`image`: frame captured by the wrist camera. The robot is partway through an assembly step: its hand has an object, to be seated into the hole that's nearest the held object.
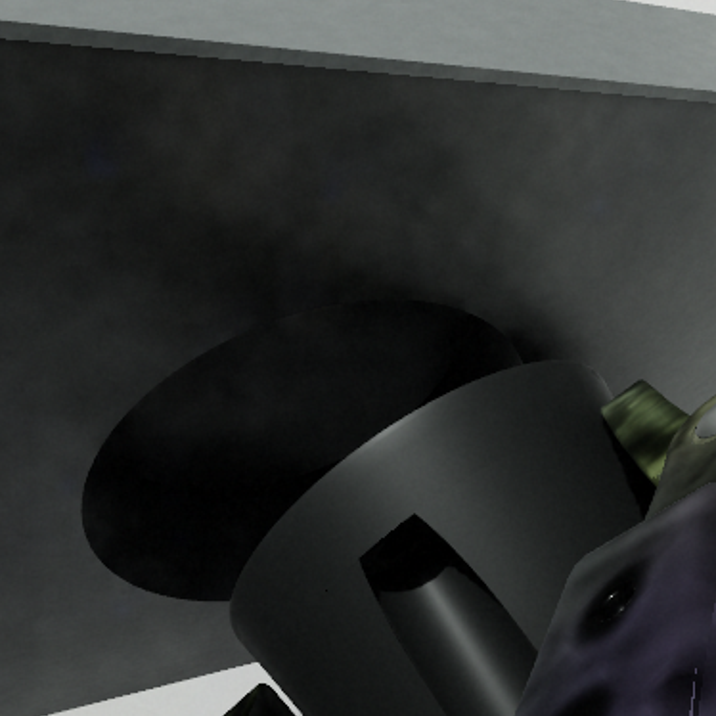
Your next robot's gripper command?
Swing the object's tail end 8.7° left and 7.8° towards the camera, pivoting on its leading end. Shift the object 11.8 mm left and 7.5 mm towards the camera. Then push it straight in.
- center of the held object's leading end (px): (434, 512)
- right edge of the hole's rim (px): (527, 380)
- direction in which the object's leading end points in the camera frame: [-0.55, -0.68, 0.49]
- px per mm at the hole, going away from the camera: 3.9
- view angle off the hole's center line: 55.7°
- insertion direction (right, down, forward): [-0.40, -0.66, 0.63]
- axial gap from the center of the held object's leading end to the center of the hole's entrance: 9.6 mm
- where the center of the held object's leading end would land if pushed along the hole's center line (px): (410, 462)
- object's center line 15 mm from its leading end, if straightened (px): (475, 602)
